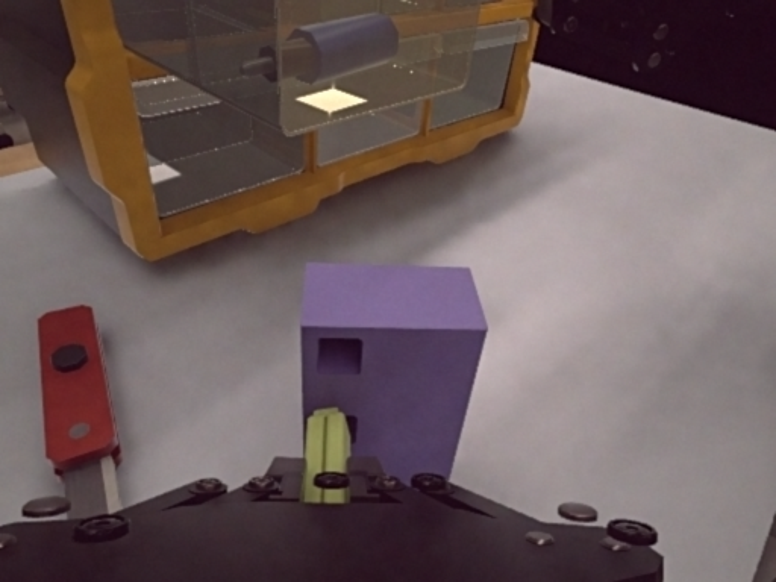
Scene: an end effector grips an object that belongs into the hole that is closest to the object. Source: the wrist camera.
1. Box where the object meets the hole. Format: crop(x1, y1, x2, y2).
crop(210, 290, 450, 530)
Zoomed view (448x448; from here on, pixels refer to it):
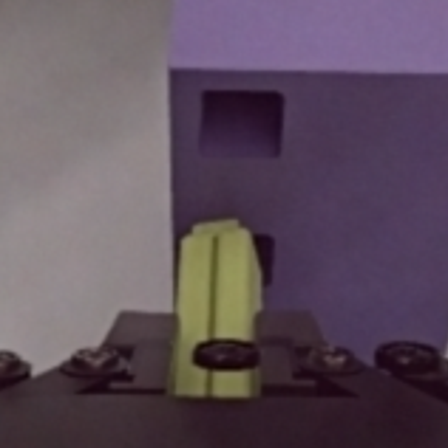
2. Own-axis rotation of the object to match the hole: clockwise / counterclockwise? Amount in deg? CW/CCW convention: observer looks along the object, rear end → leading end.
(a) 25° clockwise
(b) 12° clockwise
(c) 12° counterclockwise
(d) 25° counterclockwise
b
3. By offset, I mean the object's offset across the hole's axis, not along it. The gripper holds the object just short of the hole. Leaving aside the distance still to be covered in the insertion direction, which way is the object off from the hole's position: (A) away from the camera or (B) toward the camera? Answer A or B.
B
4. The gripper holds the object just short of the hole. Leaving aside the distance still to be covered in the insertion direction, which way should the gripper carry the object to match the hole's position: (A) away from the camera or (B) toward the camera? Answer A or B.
A
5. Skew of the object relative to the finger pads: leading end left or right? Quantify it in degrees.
0°
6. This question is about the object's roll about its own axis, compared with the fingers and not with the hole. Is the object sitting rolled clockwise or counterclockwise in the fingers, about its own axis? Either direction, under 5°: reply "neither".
Counterclockwise
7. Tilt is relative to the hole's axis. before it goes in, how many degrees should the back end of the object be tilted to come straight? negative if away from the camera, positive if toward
-3°
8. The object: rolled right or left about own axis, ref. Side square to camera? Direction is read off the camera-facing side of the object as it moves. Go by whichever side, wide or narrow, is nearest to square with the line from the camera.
Left
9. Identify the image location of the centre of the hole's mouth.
(236, 261)
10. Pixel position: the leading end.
(221, 240)
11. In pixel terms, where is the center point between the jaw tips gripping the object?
(214, 365)
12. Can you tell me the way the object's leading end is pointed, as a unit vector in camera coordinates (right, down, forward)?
[-0.06, -0.57, 0.82]
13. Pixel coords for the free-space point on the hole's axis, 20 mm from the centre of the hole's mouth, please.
(234, 372)
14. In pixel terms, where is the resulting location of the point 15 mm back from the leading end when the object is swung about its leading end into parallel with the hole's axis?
(218, 323)
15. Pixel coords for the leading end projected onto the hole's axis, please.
(236, 275)
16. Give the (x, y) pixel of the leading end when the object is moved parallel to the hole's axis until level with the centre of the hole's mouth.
(221, 226)
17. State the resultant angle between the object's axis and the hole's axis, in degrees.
3
